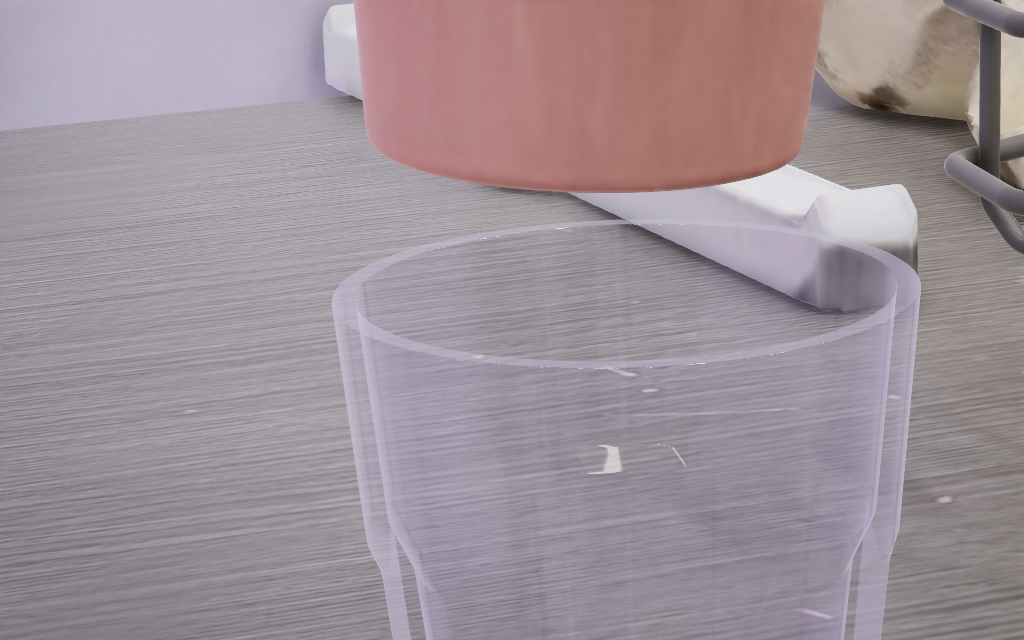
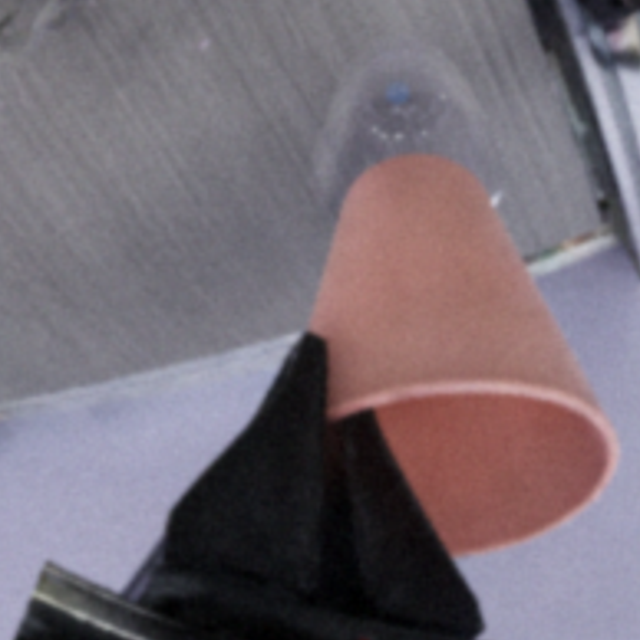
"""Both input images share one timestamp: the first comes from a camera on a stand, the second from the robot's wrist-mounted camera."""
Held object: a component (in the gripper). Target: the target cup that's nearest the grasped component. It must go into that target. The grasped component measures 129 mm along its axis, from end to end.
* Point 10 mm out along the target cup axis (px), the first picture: (623, 218)
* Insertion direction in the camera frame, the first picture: [0.04, 0.96, 0.26]
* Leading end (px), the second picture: (416, 215)
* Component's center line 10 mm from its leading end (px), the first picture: (586, 82)

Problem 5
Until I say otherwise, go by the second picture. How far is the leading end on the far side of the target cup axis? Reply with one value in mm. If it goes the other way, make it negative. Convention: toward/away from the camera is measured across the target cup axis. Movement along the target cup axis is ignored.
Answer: 5.2

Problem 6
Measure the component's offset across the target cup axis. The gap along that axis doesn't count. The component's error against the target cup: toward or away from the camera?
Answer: Away
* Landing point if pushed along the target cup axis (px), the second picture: (413, 188)
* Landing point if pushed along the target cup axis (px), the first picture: (589, 290)
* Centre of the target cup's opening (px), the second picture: (409, 178)
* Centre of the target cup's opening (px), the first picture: (625, 286)

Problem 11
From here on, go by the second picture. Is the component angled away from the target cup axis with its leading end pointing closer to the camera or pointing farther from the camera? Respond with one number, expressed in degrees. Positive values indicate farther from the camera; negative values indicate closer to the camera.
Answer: 3

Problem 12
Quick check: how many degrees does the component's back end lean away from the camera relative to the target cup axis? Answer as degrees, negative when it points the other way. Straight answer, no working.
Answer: -3
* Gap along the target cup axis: 20.0 mm
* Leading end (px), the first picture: (584, 152)
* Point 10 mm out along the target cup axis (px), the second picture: (410, 191)
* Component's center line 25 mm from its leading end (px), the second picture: (420, 252)

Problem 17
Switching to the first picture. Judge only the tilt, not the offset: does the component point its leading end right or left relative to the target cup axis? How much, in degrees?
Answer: 3° left

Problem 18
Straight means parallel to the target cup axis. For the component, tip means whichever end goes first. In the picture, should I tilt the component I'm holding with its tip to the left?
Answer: No
